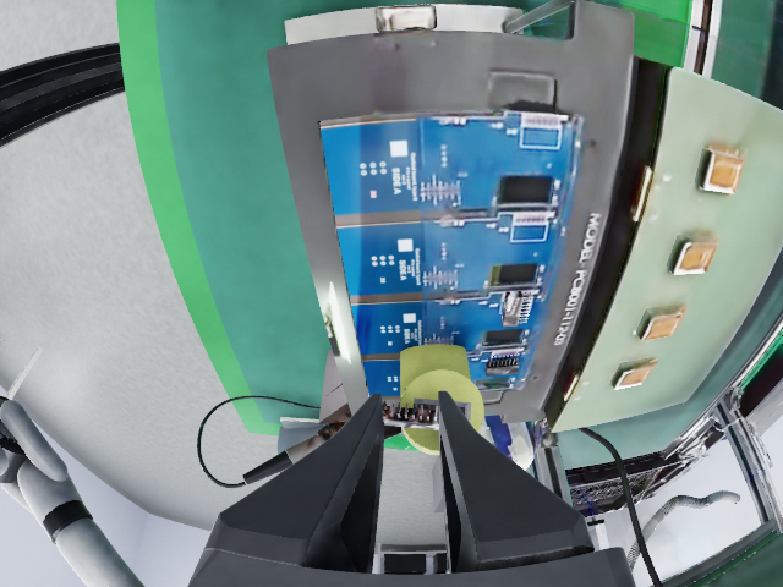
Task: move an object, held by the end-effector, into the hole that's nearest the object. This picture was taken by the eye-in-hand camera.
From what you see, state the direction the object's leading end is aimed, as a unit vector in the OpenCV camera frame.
[0.09, 0.59, 0.80]
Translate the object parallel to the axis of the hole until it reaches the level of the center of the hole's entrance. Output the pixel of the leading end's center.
[412, 431]
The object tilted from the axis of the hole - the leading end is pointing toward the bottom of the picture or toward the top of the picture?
down
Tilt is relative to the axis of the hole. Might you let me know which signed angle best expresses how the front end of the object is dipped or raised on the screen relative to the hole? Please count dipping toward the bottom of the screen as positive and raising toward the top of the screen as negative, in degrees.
+6.3°
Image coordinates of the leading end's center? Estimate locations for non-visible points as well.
[411, 421]
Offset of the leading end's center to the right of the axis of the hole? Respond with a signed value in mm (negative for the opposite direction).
-14
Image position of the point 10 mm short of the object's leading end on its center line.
[410, 413]
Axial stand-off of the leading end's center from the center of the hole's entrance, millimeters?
Hard to tell when looking along the axis: about 19 to 37 mm. A side view would help.
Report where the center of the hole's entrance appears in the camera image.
[442, 409]
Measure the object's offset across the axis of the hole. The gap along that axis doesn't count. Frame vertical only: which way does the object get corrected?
Toward the top
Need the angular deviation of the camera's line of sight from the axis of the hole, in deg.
12.1°
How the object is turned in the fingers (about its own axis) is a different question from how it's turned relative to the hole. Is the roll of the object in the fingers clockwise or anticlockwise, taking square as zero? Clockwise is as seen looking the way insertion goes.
clockwise
